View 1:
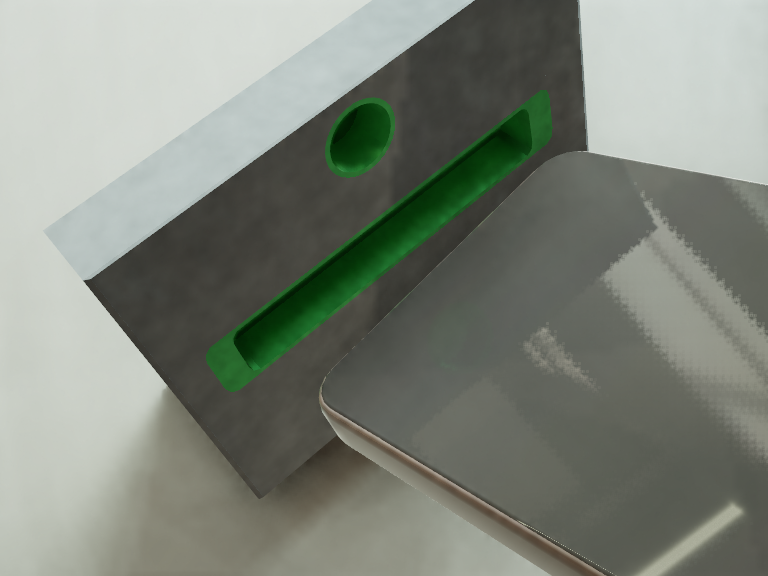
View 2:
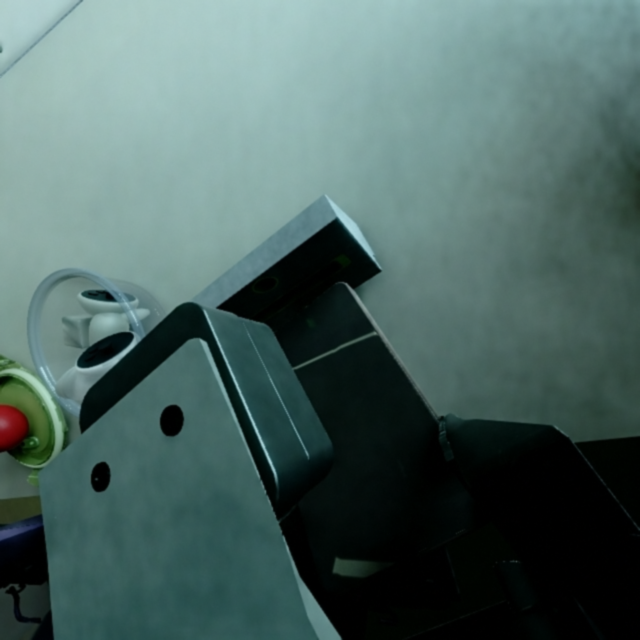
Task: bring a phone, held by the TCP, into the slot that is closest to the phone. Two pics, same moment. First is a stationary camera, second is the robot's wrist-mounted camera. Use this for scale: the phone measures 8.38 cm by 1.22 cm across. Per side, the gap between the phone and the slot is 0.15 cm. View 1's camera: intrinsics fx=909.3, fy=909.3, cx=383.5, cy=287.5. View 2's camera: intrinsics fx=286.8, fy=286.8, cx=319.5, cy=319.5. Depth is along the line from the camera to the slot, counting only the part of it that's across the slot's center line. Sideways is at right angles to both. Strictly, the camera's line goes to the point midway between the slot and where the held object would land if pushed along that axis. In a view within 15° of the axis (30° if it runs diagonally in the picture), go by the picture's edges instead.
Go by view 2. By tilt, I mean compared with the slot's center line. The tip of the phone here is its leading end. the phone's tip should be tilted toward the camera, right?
yes
